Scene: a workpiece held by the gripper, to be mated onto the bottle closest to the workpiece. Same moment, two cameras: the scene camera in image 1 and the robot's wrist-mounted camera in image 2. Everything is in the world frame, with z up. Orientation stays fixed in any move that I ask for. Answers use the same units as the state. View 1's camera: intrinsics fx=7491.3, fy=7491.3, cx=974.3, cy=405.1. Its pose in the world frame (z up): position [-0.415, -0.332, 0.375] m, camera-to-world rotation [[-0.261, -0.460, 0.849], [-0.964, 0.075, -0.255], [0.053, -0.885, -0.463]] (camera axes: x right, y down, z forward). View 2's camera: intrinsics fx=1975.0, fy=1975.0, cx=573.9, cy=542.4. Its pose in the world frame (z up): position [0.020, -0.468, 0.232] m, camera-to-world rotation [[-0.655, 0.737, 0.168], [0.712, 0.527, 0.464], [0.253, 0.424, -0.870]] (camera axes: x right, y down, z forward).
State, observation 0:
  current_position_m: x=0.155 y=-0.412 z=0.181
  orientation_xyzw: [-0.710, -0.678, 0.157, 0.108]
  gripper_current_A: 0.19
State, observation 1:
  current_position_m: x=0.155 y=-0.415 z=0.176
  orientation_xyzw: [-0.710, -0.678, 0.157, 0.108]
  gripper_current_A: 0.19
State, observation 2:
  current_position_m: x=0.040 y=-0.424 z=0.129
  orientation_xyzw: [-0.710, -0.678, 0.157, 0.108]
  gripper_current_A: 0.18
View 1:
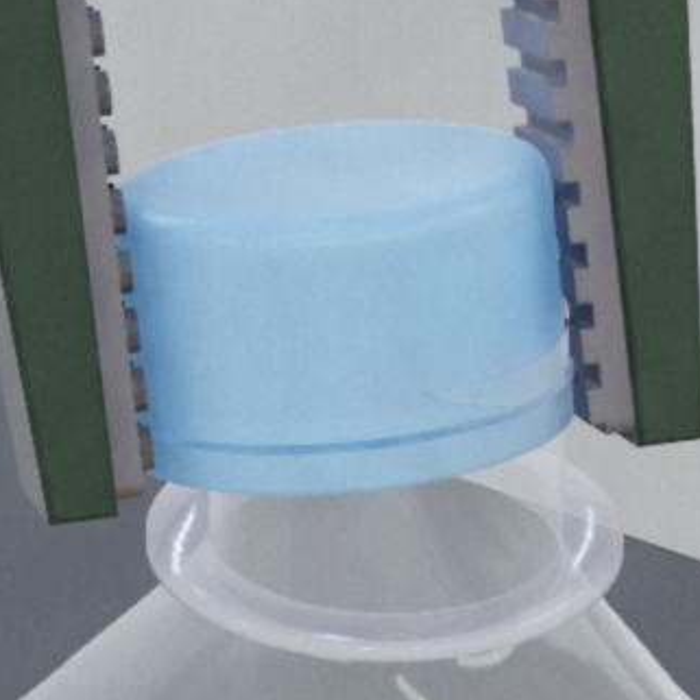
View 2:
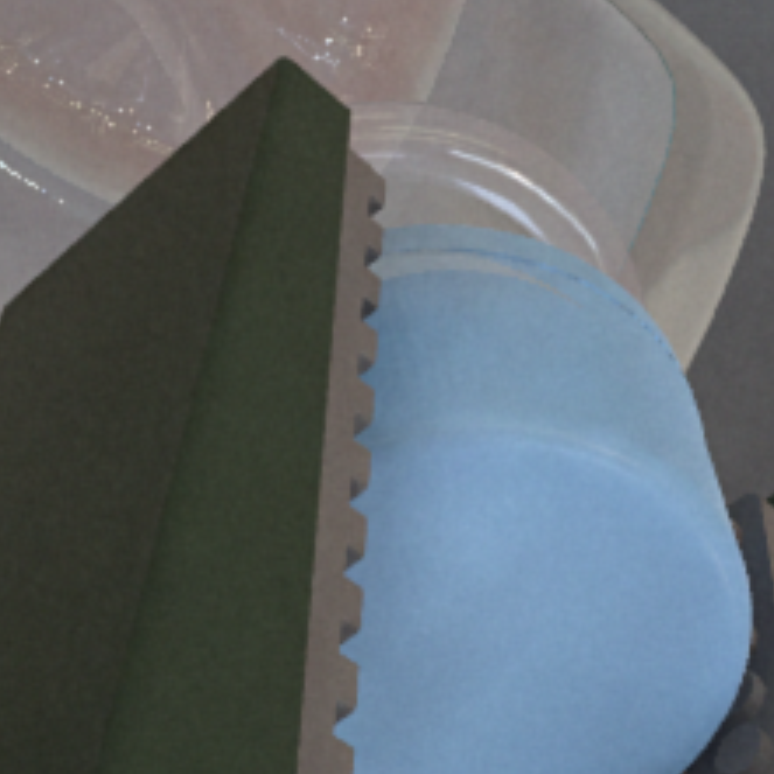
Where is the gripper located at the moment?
x=0.040 y=-0.424 z=0.129

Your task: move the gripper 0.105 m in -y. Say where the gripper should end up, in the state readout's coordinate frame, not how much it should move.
x=0.040 y=-0.529 z=0.129

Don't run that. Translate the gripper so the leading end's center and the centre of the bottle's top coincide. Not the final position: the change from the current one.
x=-0.001 y=-0.002 z=-0.007

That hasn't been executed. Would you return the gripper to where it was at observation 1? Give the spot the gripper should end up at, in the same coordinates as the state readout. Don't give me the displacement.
x=0.155 y=-0.415 z=0.176
